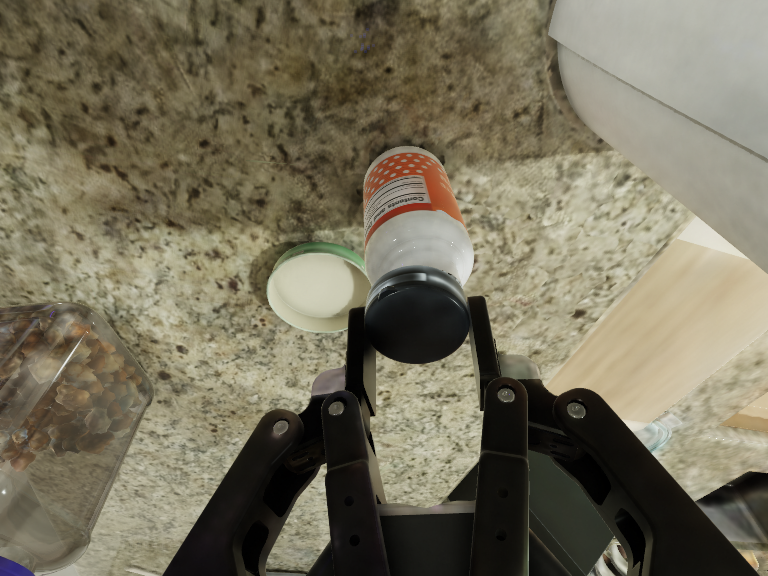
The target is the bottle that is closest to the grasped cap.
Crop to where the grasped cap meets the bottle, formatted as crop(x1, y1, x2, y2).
crop(330, 200, 510, 380)
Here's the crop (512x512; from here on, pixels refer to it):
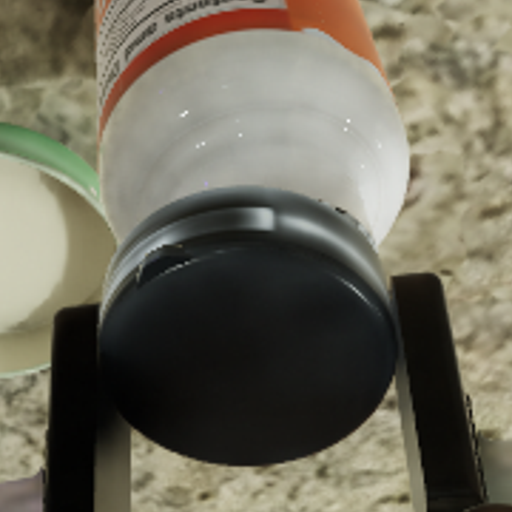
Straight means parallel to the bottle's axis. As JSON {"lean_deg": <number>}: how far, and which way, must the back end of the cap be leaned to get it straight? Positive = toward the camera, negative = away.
{"lean_deg": -5}
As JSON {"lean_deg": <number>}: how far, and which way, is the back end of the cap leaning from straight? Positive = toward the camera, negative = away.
{"lean_deg": 5}
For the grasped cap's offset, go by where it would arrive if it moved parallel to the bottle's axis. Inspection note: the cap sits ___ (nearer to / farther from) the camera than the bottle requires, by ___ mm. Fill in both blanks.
Nearer to, 2.2 mm
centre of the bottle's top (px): x=272, y=280
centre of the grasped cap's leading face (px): x=244, y=301
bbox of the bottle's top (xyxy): [164, 194, 379, 356]
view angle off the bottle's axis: 43°
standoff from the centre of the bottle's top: 5.8 mm
